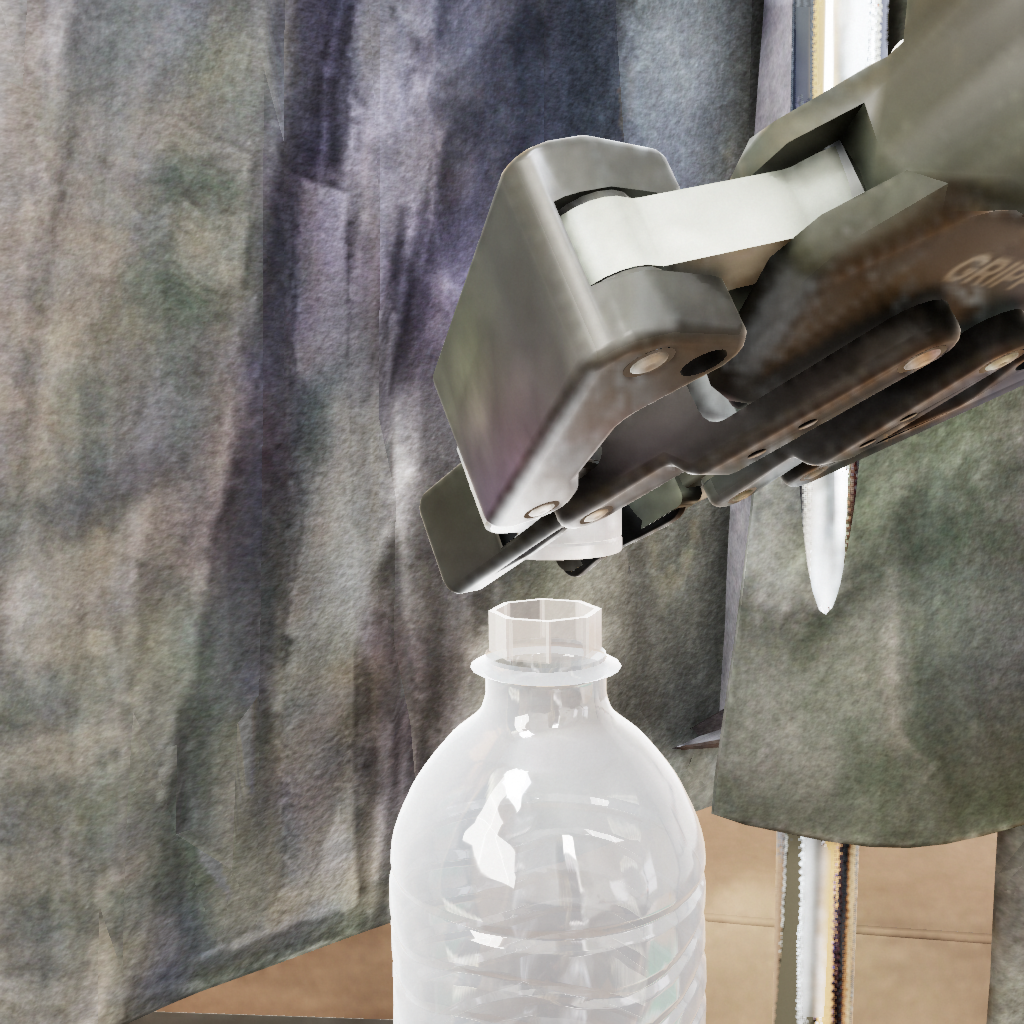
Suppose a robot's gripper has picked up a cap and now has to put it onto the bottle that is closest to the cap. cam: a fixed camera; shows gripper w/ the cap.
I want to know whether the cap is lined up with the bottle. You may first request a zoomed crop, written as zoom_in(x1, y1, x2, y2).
zoom_in(430, 490, 660, 720)
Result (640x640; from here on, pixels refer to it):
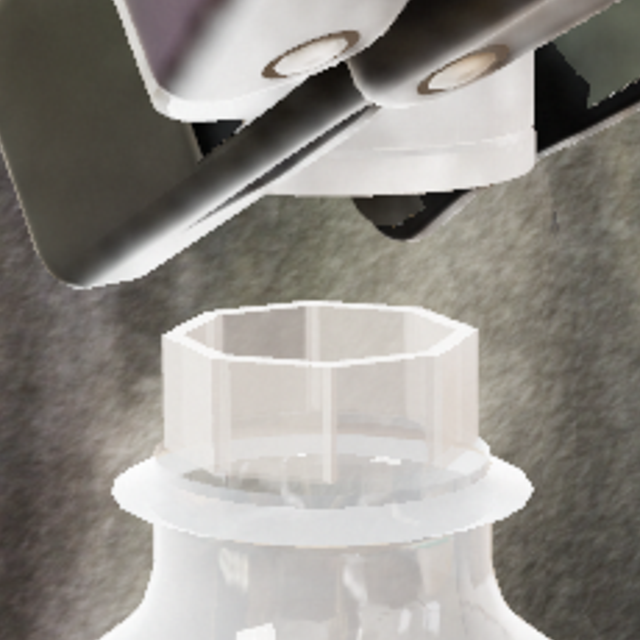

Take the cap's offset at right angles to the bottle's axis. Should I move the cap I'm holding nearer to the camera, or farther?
I should move it farther.

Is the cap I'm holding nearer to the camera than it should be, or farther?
It's nearer than it should be.
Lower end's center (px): (336, 165)
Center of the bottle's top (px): (318, 332)
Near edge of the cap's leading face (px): (337, 196)
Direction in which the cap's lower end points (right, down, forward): [0.01, 0.99, 0.11]

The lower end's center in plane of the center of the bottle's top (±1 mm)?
No
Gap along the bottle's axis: 13.2 mm
